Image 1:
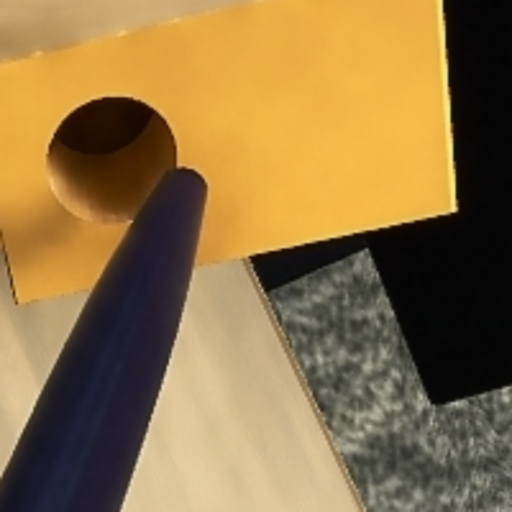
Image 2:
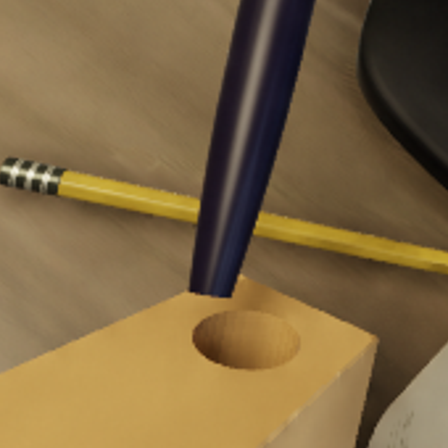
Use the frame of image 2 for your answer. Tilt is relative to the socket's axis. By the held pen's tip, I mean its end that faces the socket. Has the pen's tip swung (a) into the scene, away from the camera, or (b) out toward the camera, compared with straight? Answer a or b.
b
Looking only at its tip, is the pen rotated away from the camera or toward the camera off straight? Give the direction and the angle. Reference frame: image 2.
Toward the camera, 23°
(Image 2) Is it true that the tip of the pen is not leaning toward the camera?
No
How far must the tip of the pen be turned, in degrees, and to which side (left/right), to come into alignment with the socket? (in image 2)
2 degrees, right
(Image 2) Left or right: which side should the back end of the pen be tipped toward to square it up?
Left
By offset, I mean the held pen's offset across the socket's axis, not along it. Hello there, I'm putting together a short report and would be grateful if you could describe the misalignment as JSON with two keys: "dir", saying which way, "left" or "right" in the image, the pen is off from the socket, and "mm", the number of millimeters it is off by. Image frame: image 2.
{"dir": "left", "mm": 5.5}
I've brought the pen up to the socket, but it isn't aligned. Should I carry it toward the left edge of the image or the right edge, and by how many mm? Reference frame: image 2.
The right edge, 5.5 mm
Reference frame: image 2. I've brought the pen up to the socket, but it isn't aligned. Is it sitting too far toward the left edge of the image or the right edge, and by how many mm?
The left edge, 5.5 mm
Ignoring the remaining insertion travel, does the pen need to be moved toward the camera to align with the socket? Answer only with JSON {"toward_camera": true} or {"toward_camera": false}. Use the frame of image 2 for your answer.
{"toward_camera": false}
